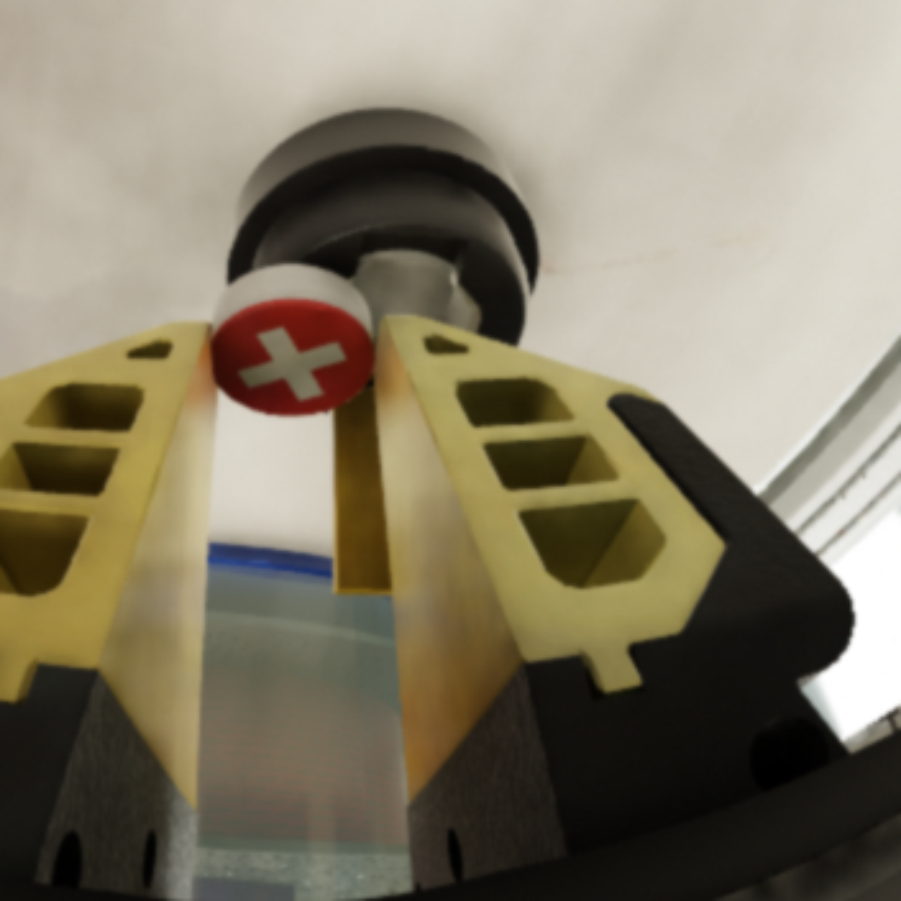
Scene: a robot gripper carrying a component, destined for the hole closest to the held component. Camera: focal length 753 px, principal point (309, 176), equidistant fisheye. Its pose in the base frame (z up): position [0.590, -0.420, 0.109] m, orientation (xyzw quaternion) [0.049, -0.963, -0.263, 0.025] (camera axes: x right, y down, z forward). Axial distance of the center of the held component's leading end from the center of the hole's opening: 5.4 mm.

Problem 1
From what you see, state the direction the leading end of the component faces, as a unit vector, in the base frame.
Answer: [0.01, -0.03, -1.00]
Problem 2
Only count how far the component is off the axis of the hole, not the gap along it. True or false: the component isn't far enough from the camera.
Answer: True
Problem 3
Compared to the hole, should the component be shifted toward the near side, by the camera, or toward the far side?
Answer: Toward the far side, 7 mm.
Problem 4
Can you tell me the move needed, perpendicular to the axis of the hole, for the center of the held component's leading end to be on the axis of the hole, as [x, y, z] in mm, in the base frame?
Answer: [-16.1, 4.0, 0.0]
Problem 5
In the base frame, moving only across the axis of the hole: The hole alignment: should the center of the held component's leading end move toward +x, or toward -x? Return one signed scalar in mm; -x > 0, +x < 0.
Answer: +16
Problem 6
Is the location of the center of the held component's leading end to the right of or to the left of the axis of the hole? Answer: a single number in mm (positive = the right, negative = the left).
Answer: -15
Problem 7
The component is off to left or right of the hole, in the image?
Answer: Left
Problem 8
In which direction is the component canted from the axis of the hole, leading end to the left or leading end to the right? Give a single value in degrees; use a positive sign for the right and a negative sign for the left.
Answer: 0
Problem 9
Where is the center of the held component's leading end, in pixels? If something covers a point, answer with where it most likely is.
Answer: (290, 323)
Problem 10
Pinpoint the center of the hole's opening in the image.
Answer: (395, 325)
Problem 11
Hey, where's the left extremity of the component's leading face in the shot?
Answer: (212, 330)
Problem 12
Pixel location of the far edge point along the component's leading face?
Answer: (299, 376)
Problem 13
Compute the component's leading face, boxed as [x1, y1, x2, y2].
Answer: [212, 262, 370, 377]
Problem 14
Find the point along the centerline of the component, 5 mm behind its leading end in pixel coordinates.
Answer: (291, 349)
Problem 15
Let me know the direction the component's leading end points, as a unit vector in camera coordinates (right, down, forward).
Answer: [-0.03, -0.54, 0.84]
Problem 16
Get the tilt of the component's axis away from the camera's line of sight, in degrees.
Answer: 44°
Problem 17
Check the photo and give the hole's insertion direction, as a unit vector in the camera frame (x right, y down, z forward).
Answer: [-0.02, -0.51, 0.86]
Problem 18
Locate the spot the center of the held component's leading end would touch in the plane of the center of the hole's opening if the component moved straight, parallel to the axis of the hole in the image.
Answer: (290, 299)
